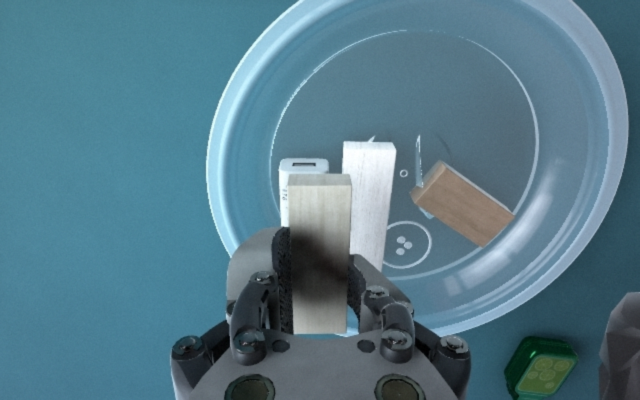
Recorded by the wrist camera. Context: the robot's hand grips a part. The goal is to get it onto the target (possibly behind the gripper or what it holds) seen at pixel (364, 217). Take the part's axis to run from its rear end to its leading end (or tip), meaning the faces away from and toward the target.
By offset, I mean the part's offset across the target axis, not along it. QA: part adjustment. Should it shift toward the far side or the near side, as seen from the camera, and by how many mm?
Far side, 4.8 mm

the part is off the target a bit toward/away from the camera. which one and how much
toward, 4.8 mm

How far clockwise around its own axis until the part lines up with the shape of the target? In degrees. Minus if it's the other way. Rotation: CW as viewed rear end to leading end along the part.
+1

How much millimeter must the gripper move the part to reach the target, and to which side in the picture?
28.5 mm to the right
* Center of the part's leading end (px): [319, 251]
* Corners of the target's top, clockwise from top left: [344, 148], [397, 149], [381, 275], [337, 275]
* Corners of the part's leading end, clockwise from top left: [288, 173], [349, 173], [344, 315], [294, 315]
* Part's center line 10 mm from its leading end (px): [319, 262]
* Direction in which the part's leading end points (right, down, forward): [-0.01, -0.44, 0.90]
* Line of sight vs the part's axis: 34°
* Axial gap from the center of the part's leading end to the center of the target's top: 37.9 mm
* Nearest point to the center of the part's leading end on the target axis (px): [372, 252]
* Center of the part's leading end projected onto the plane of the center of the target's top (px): [319, 216]
